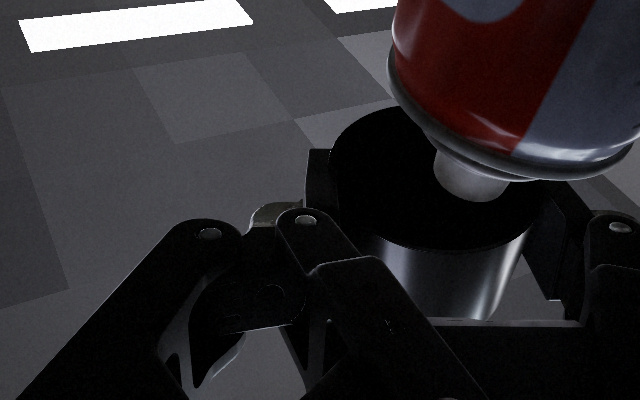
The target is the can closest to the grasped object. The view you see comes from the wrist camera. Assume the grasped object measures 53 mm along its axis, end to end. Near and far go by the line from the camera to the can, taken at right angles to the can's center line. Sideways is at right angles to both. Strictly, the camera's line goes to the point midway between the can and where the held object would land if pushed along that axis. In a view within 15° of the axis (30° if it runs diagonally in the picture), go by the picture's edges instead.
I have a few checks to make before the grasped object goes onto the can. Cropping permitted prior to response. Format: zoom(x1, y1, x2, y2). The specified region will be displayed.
zoom(270, 60, 590, 380)
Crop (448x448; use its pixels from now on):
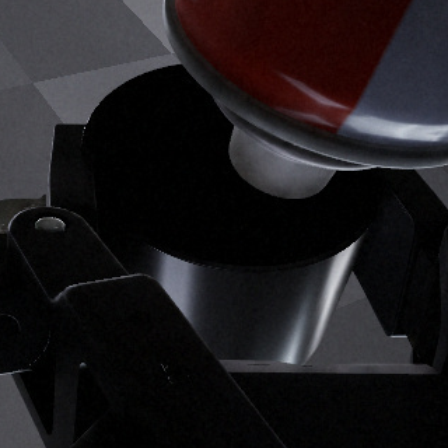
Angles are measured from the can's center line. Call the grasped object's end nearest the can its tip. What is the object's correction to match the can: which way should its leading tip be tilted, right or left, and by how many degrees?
Right, 7 degrees
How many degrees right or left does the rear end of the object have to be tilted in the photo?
7° left.
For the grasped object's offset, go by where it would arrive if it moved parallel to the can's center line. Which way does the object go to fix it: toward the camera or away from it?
Toward the camera, 7.3 mm.
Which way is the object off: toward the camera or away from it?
Away from the camera, 7.3 mm.
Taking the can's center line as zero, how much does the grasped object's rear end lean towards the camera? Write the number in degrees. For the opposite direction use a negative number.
-4
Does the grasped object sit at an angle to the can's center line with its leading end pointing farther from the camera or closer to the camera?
closer
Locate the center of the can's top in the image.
[277, 164]
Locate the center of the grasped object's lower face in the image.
[230, 153]
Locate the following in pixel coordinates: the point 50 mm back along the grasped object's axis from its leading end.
[194, 321]
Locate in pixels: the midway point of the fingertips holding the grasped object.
[210, 165]
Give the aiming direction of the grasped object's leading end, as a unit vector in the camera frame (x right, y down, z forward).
[0.03, -0.69, -0.72]
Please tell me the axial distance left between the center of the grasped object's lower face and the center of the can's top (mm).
7.3 mm
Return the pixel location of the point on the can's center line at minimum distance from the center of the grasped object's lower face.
[262, 196]
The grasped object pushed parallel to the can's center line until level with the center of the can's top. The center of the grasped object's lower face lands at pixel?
[243, 121]
